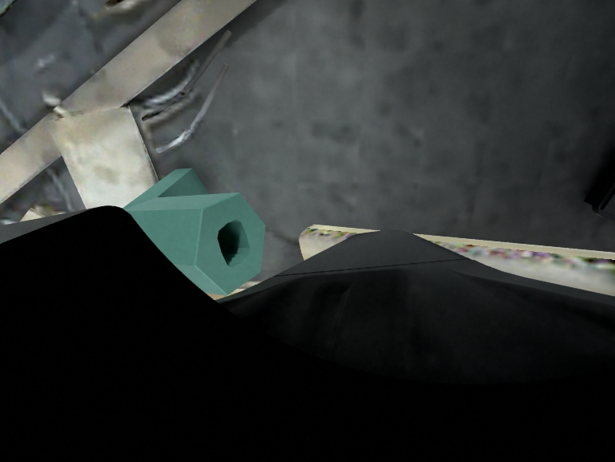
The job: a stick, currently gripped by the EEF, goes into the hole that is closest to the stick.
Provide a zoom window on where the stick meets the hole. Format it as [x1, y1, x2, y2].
[200, 170, 360, 330]
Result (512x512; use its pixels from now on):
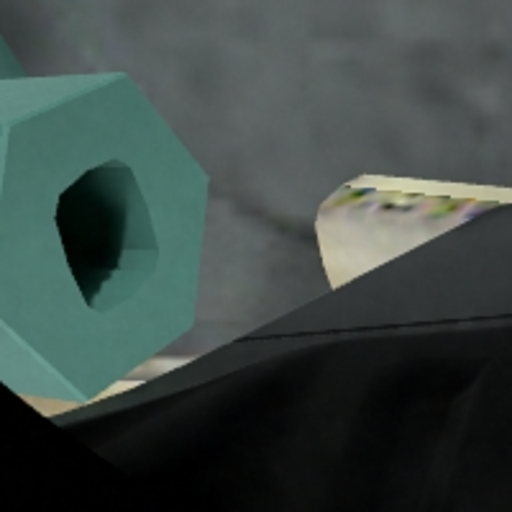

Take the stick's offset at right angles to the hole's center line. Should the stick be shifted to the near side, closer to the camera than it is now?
Yes

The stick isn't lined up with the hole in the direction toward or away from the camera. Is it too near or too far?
Too far

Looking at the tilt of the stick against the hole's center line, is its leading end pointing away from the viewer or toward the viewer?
away

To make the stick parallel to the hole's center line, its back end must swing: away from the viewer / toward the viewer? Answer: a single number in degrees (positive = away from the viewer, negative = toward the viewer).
8

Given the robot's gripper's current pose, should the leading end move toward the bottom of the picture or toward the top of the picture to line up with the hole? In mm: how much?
down, 0.5 mm

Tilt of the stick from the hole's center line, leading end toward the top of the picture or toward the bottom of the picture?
up
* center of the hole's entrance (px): (109,235)
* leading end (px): (345,239)
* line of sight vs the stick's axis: 48°
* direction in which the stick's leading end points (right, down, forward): [-0.73, -0.08, 0.68]
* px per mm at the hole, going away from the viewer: 7.7
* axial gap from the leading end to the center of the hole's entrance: 21.3 mm
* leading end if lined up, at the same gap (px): (293,242)
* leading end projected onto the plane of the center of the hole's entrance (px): (166,232)
